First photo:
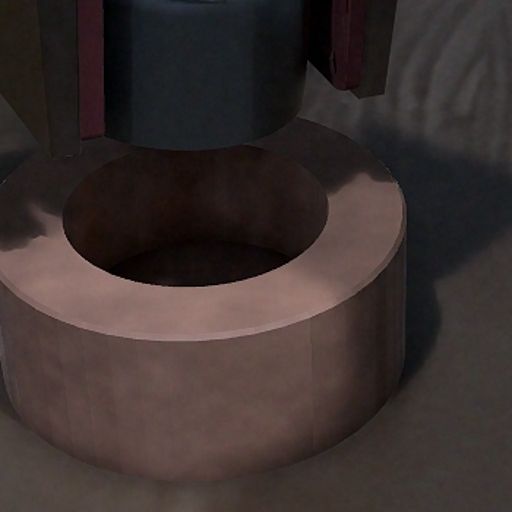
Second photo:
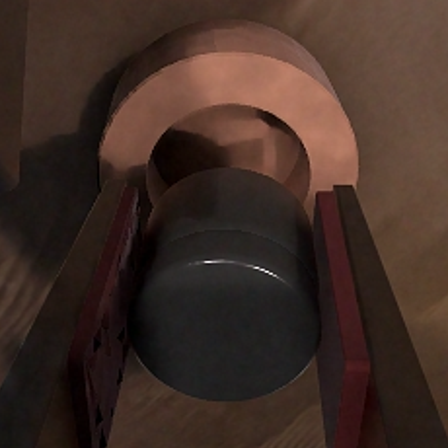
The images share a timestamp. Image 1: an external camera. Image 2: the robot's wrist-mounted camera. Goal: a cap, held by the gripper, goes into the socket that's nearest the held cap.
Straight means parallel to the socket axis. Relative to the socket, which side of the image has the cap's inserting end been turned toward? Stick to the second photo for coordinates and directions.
Right
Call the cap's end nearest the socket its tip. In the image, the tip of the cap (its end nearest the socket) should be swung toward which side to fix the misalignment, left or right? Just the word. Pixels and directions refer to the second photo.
left
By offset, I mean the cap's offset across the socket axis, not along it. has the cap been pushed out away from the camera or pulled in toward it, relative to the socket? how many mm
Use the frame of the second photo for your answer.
pushed out away from the camera, 4.2 mm
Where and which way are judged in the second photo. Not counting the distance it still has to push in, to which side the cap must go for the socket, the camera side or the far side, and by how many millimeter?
To the camera side, 4.2 mm.
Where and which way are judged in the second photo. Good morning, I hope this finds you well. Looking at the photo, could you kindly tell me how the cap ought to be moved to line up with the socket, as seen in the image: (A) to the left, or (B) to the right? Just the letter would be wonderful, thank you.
B
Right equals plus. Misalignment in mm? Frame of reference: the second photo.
-1.0 mm
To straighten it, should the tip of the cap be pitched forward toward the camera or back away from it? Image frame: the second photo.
The tip should be pitched forward toward the camera.
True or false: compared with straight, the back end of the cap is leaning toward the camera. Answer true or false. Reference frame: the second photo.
true
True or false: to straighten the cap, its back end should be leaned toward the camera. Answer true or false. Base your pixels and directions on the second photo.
false
